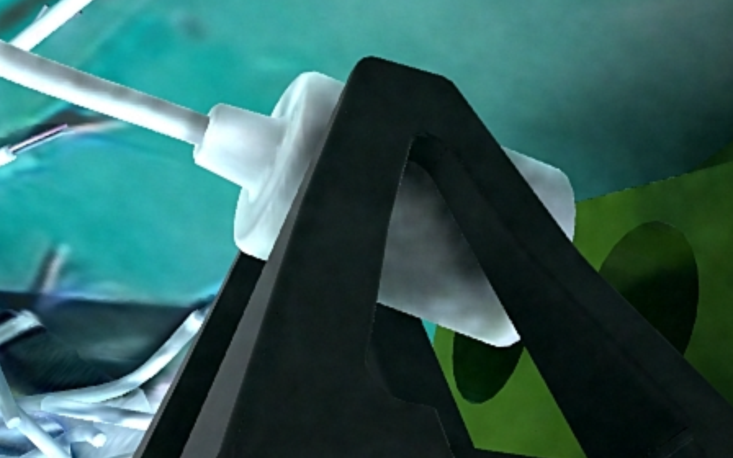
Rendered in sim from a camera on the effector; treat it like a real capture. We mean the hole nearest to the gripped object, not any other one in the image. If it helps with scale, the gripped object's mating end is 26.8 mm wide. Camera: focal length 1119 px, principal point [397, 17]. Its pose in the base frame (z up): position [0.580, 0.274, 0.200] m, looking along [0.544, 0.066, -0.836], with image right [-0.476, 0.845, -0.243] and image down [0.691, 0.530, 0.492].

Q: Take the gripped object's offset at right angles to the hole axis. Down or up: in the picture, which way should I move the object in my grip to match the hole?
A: down
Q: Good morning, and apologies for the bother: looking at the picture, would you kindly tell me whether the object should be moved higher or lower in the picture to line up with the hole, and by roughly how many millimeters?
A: Lower, by 2.3 mm
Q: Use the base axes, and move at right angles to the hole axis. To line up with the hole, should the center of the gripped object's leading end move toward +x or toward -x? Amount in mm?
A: -x, 0.7 mm
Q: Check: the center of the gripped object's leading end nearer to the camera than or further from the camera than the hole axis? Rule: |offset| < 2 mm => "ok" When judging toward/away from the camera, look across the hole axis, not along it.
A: Further
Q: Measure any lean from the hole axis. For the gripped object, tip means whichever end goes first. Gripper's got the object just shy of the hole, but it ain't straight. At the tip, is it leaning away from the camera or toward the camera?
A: Toward
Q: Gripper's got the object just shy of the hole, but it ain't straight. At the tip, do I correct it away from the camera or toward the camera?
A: Away
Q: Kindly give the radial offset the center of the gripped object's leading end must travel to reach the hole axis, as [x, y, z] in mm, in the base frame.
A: [-0.7, 1.1, 3.7]
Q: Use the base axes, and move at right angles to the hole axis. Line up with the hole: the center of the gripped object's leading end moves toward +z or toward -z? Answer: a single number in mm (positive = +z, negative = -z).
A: 3.7
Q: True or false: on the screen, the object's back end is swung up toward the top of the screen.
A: True
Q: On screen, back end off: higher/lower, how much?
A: Higher, 1.6°
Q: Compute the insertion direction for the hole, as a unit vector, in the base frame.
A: [0.00, 0.96, -0.29]
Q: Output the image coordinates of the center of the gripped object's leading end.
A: [525, 255]
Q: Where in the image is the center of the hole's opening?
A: [637, 311]
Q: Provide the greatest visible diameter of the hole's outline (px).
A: 191 px
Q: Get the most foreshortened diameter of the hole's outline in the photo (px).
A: 109 px
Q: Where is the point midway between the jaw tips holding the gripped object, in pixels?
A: [359, 131]
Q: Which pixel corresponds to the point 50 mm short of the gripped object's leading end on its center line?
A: [206, 132]
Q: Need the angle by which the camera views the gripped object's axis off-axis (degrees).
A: 65.3°
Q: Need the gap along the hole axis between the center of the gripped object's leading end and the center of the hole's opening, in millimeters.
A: 18.6 mm
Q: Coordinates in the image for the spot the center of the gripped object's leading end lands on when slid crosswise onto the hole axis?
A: [531, 274]
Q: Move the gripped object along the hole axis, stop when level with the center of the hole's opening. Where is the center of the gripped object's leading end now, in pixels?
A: [629, 292]
